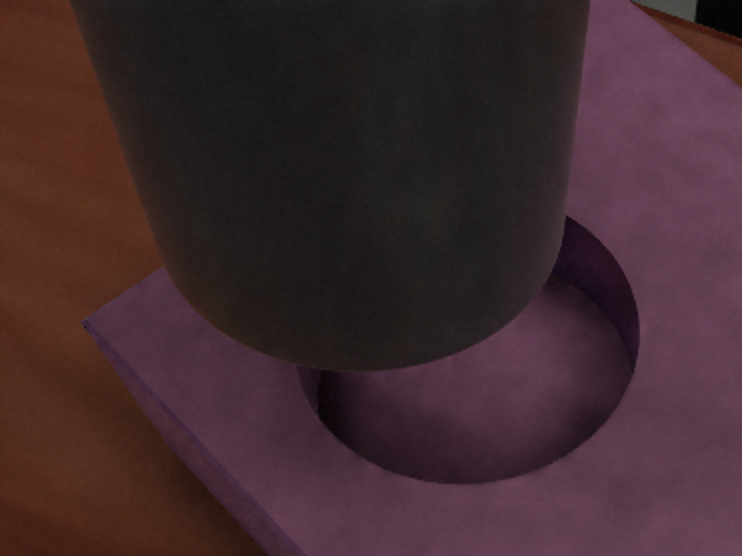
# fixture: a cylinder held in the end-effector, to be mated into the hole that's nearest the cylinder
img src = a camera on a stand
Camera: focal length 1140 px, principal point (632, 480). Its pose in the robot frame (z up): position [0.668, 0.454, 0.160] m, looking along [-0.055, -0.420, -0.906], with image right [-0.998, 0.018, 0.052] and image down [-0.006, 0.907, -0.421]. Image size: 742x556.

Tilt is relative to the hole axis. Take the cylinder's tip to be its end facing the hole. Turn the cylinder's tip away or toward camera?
away
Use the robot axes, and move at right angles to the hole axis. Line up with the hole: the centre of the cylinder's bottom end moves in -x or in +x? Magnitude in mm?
9 mm -x
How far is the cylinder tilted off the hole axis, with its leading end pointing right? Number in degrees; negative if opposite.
-5
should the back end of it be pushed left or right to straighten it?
left
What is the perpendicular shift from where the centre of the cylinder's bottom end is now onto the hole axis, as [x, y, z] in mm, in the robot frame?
[-9.1, -0.9, 0.0]
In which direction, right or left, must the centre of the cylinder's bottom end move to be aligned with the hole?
Right
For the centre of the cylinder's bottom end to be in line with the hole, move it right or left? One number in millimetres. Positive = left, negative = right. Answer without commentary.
-9
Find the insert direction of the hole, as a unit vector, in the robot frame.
[0.00, 0.00, -1.00]
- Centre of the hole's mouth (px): (468, 328)
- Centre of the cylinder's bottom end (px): (364, 210)
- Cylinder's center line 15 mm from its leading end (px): (353, 102)
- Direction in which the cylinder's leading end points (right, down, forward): [-0.13, 0.49, 0.86]
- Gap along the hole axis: 25 mm
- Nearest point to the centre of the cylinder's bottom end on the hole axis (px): (450, 204)
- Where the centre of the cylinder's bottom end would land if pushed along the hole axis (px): (396, 333)
